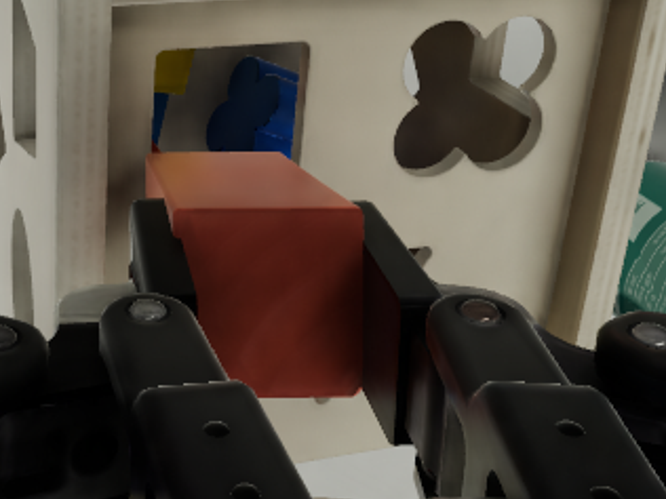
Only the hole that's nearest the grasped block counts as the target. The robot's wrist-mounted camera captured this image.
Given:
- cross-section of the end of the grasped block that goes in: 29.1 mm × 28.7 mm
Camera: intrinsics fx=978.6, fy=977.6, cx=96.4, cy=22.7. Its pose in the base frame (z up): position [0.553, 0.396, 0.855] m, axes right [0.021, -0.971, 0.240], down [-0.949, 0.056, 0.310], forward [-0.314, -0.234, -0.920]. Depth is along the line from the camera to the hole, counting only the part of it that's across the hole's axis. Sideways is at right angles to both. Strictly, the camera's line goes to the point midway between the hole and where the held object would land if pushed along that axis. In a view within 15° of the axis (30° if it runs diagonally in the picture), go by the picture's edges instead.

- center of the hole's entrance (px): x=229, y=121
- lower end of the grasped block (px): x=214, y=219
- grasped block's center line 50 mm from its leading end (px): x=256, y=284
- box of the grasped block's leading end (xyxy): [145, 149, 283, 289]
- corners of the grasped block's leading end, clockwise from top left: x=145, y=152, x=280, y=149, x=283, y=286, x=147, y=289
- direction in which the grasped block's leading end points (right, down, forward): [-0.02, -0.01, 1.00]
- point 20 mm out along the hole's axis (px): x=266, y=162
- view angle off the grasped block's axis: 14°
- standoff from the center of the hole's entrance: 9.4 mm

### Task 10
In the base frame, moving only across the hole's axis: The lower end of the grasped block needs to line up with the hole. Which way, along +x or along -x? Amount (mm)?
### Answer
+x, 17.9 mm

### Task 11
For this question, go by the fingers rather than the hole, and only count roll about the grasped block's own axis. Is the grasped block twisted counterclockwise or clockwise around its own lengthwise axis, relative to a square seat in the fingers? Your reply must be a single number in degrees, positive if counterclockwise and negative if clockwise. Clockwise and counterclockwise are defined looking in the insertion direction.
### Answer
1

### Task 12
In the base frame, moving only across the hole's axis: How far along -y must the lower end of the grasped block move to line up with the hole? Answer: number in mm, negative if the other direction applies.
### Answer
5.9

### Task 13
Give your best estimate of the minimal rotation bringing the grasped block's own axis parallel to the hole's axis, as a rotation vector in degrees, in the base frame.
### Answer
[13, -18, 0]

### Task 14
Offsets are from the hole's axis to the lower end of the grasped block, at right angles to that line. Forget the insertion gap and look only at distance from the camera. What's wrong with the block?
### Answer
Too far from the camera.

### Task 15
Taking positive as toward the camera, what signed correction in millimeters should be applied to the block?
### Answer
+10.6 mm

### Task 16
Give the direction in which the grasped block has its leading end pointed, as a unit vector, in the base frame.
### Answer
[-0.31, -0.22, -0.93]

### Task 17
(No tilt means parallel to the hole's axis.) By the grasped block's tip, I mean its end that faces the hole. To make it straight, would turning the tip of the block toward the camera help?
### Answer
Yes
